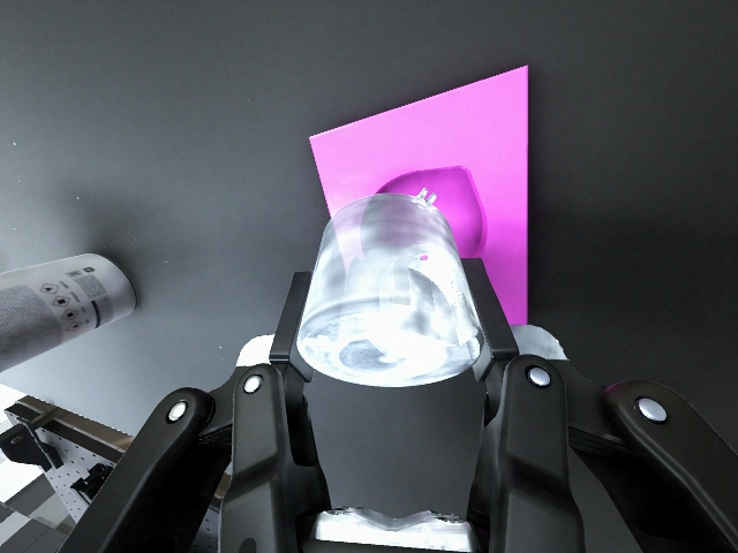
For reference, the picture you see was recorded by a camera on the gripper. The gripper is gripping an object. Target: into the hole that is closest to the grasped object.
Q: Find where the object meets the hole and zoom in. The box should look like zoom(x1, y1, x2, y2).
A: zoom(270, 50, 640, 420)
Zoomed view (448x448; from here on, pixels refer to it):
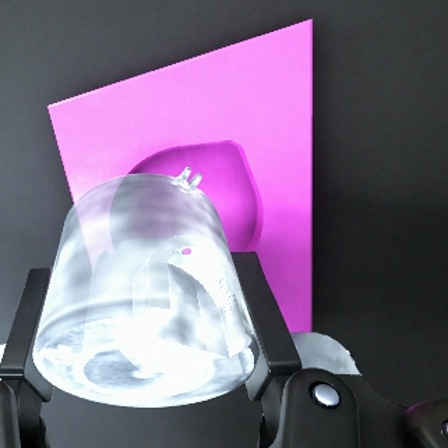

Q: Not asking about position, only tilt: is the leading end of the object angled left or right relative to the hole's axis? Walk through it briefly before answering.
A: Leading end at (144,240)
50 mm back along its center line: (148,369)
If it were straight, that would be at (110,302)
The difference has a component of 34.5 px right
At about 4.15 px/mm, that's 34.5 / 4.15 = 8.3 mm
Its rear end leans asin(8.3 / 50) = 10° that way, so its leading end points left
So: Left

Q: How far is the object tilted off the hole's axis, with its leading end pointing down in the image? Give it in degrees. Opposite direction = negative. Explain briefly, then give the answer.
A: Leading end at (144,240)
50 mm back along its center line: (148,369)
If it were straight, that would be at (110,302)
The difference has a component of 76.3 px down in the image
At about 3.5 px/mm, that's 76.3 / 3.5 = 21.8 mm
Its rear end leans asin(21.8 / 50) = 26° that way, so its leading end points up in the image
So: -26

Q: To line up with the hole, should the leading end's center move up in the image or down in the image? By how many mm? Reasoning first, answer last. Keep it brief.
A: Leading end at (144,240), hole at (185,222)
Gap along the axis ≈ 15.4 mm
Pushed straight in, it lands at (149,231)
Its miss has a component of 10.5 px down in the image
Scale that way ≈ 2.38 px/mm
Offset = 10.5 / 2.38 = 4.4 mm
So: 4.4 mm up

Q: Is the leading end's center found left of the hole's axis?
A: Yes

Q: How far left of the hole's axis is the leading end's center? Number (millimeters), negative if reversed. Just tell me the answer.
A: 14.5
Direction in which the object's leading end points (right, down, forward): [0.03, -0.75, 0.66]
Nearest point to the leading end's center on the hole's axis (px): (184,231)
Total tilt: 28 degrees
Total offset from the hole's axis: 15.1 mm
